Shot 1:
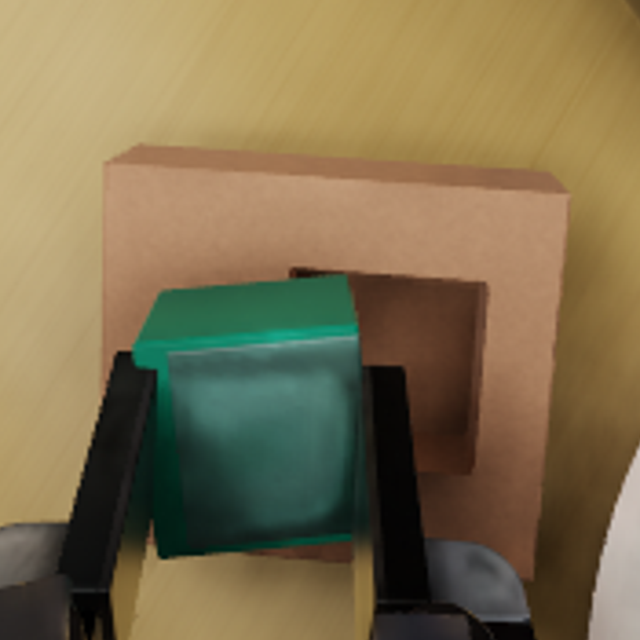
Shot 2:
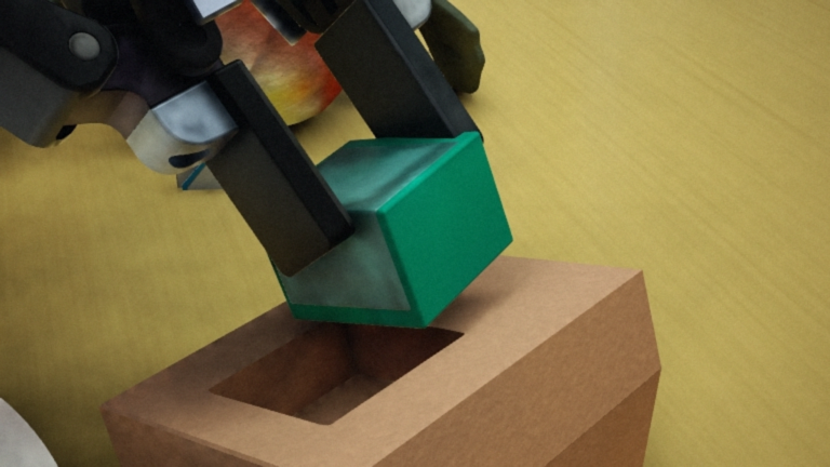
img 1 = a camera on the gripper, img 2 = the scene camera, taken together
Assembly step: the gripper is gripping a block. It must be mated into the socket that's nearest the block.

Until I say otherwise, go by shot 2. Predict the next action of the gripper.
Swing the block's tail end 5° right and 4° to the far side, pivoting on its leading end. Twist it 7° clockwise, as seen from its tail end. Shift the block 17.7 mm left and 11.8 mm to the near side. Then slide it straight in.
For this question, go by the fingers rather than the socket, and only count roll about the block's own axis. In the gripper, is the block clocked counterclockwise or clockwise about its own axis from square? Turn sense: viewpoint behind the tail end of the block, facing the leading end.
counterclockwise
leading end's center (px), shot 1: (262, 375)
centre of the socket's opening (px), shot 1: (382, 372)
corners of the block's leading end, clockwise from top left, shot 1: (158, 289), (349, 272), (362, 457), (178, 474)
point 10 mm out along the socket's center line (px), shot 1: (381, 396)
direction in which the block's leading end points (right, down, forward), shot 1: [-0.05, -0.15, 0.99]
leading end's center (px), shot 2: (404, 280)
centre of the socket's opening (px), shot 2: (334, 362)
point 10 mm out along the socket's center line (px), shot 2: (321, 316)
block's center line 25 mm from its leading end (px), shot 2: (363, 171)
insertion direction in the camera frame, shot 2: [0.24, 0.92, 0.31]
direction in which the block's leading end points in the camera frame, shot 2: [0.31, 0.87, 0.38]
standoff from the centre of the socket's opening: 8.0 mm
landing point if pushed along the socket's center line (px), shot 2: (413, 316)
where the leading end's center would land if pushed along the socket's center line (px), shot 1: (269, 357)
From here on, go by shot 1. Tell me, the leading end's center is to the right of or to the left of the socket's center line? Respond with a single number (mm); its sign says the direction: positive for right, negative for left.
-21.3
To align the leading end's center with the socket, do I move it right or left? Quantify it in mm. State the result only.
right, 21.3 mm
